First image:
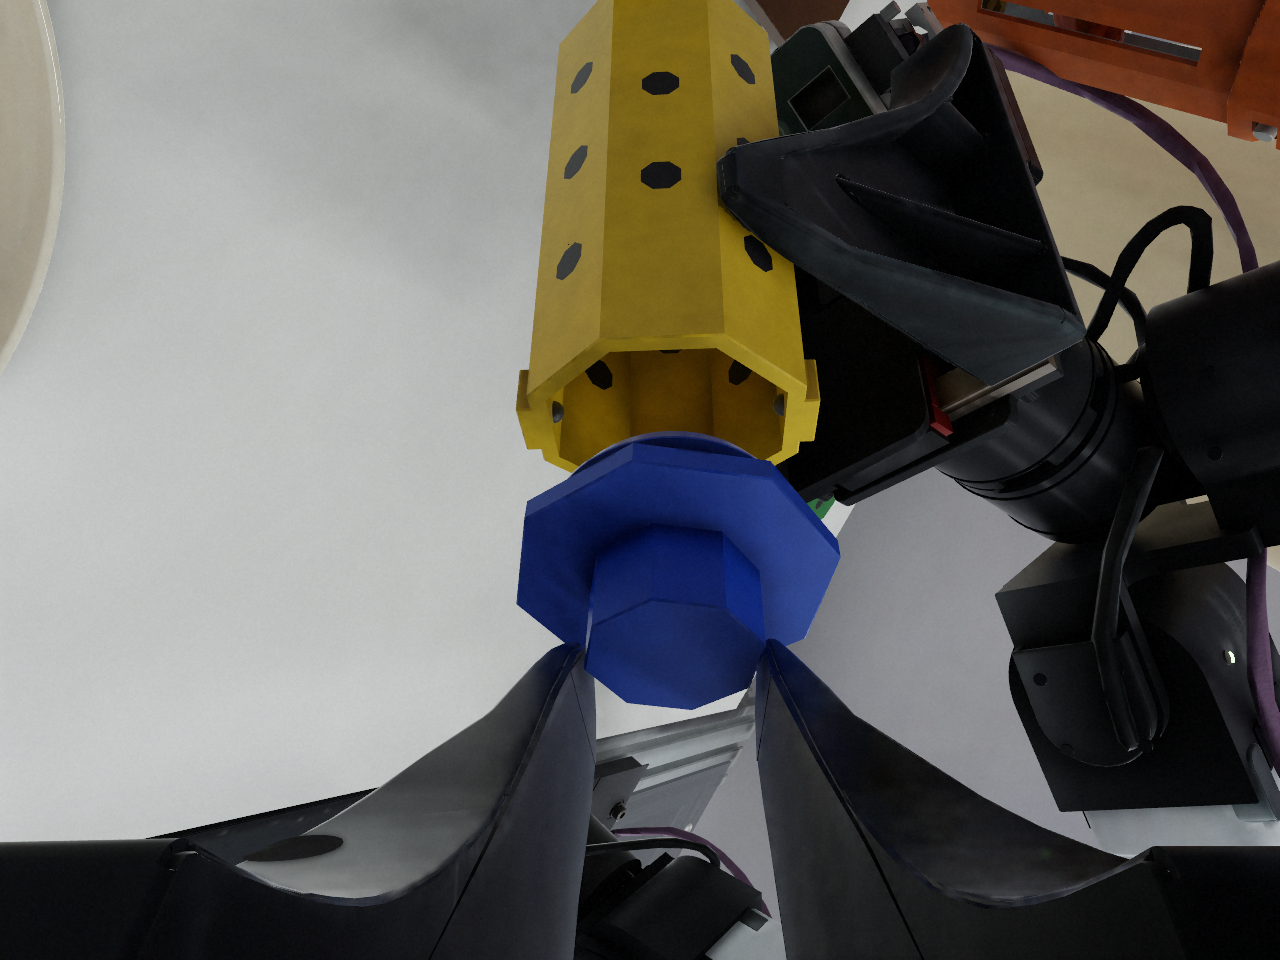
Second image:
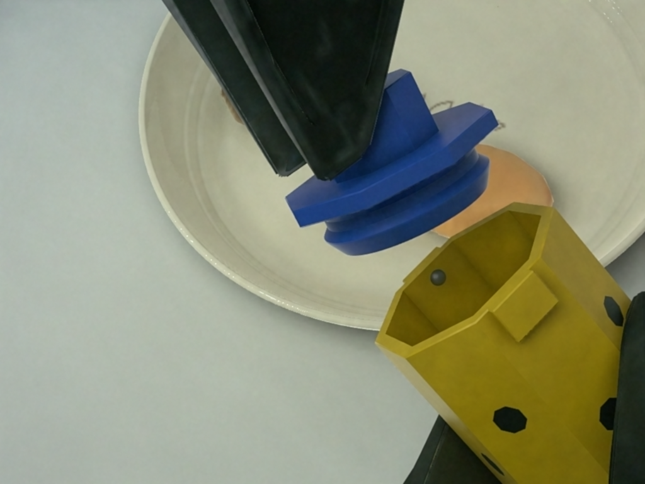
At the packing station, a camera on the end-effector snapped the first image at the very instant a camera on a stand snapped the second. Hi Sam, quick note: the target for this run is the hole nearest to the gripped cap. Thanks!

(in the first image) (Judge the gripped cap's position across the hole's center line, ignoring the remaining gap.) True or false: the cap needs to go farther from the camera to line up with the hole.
True

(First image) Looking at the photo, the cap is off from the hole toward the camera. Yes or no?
Yes
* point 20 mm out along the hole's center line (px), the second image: [404, 210]
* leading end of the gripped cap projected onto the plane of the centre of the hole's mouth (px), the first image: [672, 424]
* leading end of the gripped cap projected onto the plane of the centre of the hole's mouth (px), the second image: [465, 274]
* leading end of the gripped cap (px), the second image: [414, 216]
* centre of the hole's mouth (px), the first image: [667, 426]
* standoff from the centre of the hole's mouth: 17.6 mm
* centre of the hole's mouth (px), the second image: [461, 276]

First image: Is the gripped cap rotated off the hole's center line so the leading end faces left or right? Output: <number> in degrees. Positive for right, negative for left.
+1
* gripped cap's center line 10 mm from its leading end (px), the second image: [394, 175]

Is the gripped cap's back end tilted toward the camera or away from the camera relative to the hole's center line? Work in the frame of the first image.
toward

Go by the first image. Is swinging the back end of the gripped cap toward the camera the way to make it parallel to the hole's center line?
no
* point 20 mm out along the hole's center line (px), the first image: [668, 527]
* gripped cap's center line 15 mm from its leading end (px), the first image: [673, 582]
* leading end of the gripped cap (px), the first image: [673, 512]

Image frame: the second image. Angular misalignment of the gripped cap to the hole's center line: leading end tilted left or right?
left
